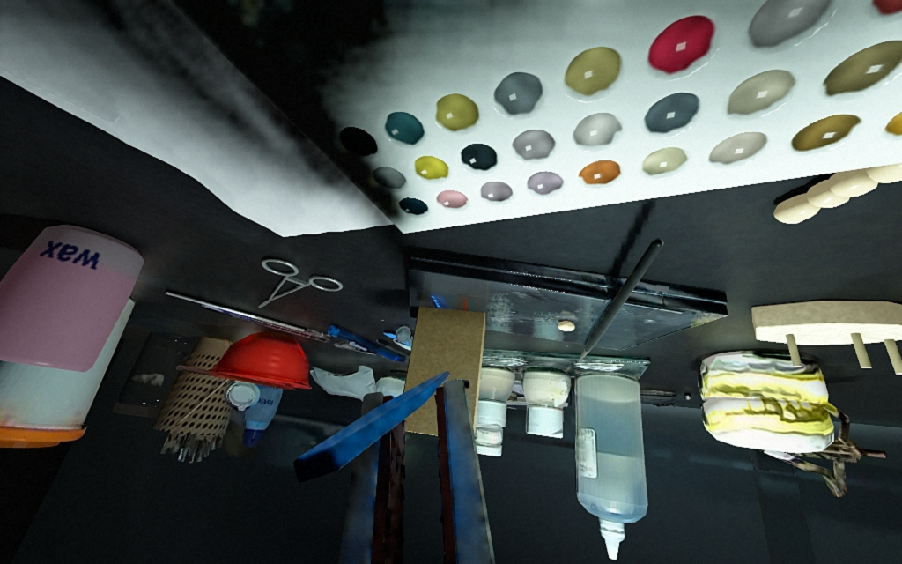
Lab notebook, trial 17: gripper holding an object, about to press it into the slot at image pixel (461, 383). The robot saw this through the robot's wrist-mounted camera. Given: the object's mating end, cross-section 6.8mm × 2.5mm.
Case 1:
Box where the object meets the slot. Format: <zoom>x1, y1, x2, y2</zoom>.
<zoom>380, 310, 480, 410</zoom>
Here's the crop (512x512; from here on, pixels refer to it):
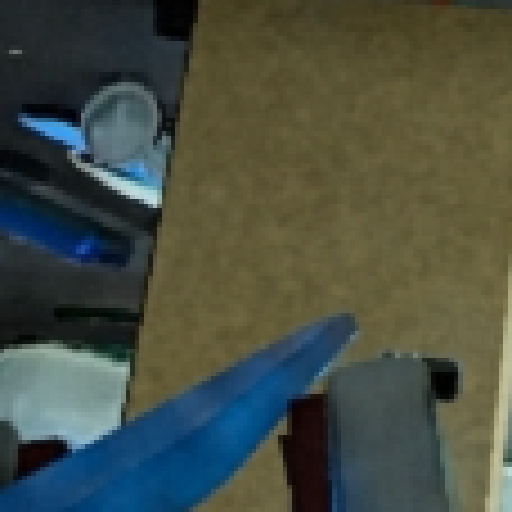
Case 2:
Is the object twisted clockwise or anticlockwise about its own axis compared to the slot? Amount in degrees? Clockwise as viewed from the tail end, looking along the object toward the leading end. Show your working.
Across its leading end, its midline runs from (323, 319) to (332, 344)
Matched to the slot, that would run from (329, 318) to (326, 344)
So it's rolled about 27° anticlockwise
Answer: 27 deg anticlockwise
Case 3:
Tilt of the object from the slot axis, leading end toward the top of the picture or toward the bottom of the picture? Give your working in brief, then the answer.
Leading end at (328, 331)
50 mm back along its center line: (254, 382)
If it were straight, that would be at (240, 227)
The difference has a component of 152.3 px toward the bottom of the picture
At about 14.49 px/mm, that's 152.3 / 14.49 = 10.5 mm
Its tail end leans asin(10.5 / 50) = 12° that way, so its leading end points toward the top of the picture
Answer: up
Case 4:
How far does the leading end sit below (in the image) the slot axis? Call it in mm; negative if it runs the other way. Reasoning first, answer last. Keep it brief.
Leading end at (328, 331), slot at (417, 376)
Gap along the axis ≈ 12.3 mm
Pushed straight in, it lands at (343, 349)
Its miss has a component of 28.5 px toward the top of the picture
Scale that way ≈ 10.0 px/mm
Offset = 28.5 / 10.0 = 2.8 mm
Answer: -2.8
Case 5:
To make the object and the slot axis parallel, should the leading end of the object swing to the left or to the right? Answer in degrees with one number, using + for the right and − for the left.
1
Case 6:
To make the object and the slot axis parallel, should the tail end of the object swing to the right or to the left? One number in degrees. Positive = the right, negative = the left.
-1
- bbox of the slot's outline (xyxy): [376, 352, 458, 400]
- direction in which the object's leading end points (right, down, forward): [0.08, 0.20, 0.98]
